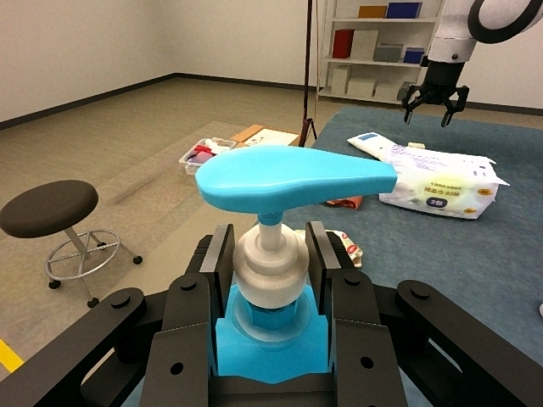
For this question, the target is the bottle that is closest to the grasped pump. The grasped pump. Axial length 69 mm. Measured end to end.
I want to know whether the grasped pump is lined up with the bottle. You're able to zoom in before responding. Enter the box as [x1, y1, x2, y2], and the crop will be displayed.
[130, 130, 380, 380]
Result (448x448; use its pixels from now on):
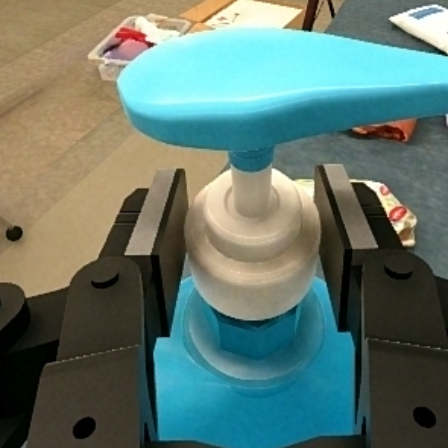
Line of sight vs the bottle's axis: 33°
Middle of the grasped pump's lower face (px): (253, 257)
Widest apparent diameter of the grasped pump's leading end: 126 px
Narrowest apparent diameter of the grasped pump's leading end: 113 px
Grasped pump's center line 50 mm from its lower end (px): (250, 132)
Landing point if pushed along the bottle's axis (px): (253, 276)
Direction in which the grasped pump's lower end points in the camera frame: [0.01, 0.71, 0.71]
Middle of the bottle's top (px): (253, 283)
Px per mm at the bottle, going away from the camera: 3.0
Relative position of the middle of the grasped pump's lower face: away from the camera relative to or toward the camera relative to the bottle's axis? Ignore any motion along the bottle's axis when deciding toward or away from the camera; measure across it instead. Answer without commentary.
Away
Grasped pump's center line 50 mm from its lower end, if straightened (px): (249, 114)
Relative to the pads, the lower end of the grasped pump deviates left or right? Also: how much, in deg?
0°
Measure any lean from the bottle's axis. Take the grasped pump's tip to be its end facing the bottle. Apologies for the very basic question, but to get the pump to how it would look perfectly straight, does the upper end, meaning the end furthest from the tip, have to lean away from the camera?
Yes
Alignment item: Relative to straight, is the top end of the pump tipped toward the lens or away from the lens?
The top end is tipped 7° toward the lens.
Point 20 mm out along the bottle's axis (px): (251, 239)
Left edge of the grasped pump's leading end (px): (190, 259)
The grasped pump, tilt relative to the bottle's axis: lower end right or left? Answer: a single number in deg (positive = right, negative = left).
0
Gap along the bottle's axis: 9.0 mm
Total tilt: 7°
